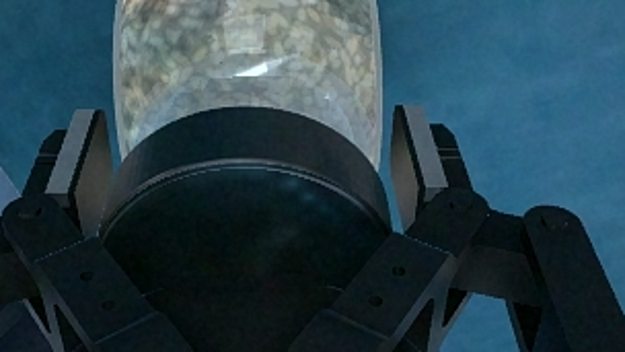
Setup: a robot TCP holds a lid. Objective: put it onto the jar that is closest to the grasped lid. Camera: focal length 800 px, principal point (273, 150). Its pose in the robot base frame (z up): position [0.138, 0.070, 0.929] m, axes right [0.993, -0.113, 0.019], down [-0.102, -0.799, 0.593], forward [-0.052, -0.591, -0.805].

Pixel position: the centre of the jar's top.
(251, 207)
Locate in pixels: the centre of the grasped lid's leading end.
(247, 222)
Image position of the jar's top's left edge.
(125, 207)
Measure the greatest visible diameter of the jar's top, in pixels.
249 px
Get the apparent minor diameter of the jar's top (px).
190 px
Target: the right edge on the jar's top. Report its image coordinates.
(376, 208)
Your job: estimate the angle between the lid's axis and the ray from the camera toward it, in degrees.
41 degrees
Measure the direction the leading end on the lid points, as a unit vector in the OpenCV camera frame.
[-0.01, -0.59, 0.81]
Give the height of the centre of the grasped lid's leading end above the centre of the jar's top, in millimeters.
8.4 mm
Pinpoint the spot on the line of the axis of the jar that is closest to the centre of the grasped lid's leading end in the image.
(251, 231)
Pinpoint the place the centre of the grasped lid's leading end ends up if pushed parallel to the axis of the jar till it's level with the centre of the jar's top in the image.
(247, 199)
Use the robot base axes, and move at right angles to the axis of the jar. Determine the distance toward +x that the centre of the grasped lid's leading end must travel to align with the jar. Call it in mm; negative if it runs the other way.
0.5
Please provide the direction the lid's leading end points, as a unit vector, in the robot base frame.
[0.01, -0.01, -1.00]
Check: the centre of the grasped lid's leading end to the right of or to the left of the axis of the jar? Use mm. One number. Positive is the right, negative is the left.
-0.9
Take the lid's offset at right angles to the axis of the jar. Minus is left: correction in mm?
0.9 mm
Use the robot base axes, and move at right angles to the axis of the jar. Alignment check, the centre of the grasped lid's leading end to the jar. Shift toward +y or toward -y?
-y
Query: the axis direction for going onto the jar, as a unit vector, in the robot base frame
[0.00, 0.00, -1.00]
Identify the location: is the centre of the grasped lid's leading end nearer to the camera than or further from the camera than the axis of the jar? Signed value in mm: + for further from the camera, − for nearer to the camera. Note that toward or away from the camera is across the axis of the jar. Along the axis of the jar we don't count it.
-2.6
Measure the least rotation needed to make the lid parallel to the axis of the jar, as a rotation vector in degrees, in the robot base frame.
[1, 1, 0]
